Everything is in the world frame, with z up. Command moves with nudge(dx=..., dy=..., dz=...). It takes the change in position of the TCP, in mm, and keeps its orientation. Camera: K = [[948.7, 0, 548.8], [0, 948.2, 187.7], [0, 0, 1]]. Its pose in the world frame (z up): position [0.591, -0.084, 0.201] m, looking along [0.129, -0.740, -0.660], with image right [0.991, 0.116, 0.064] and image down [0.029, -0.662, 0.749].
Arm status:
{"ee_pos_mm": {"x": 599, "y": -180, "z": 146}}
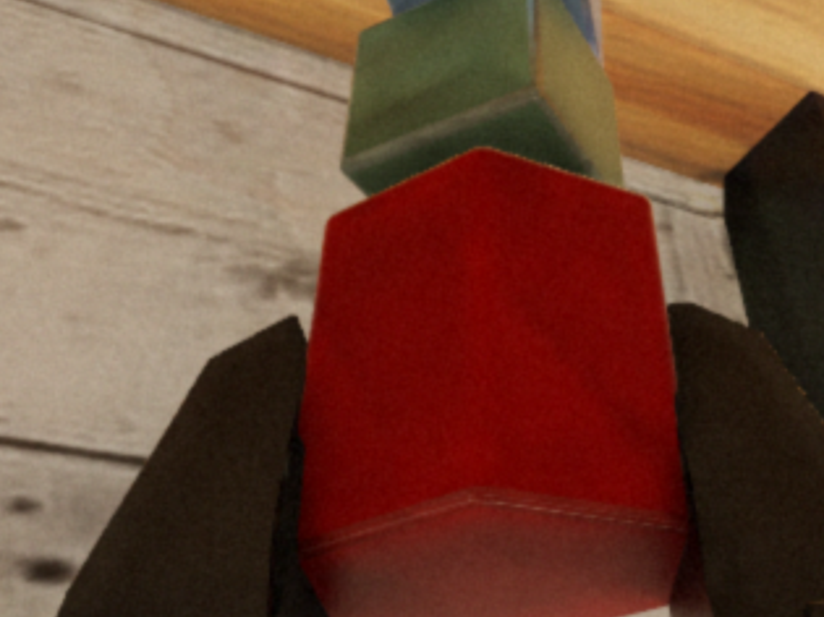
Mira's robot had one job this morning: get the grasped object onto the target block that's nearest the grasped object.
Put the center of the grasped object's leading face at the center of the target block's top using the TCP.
nudge(dx=0, dy=-3, dz=-12)
